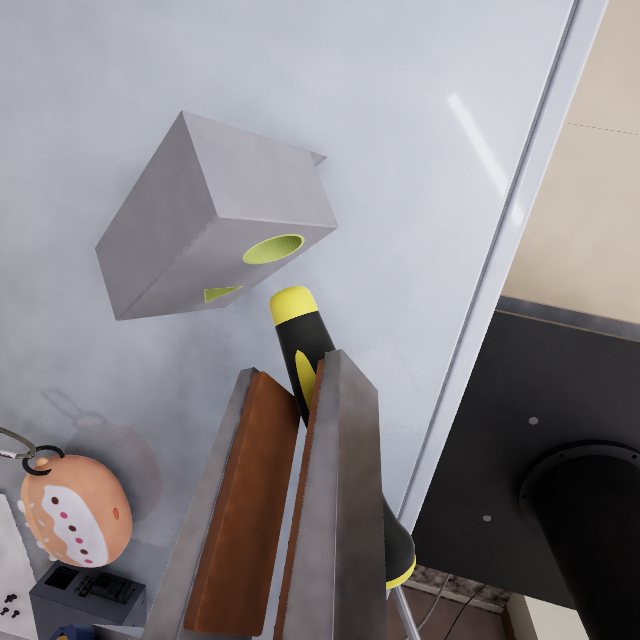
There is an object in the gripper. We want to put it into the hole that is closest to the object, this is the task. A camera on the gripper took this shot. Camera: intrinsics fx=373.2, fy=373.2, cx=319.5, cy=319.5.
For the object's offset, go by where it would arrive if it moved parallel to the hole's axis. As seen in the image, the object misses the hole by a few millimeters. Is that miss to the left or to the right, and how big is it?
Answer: To the left, 0.6 mm
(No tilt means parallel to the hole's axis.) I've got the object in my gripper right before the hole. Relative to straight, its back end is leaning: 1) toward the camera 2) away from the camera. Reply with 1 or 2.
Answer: 2
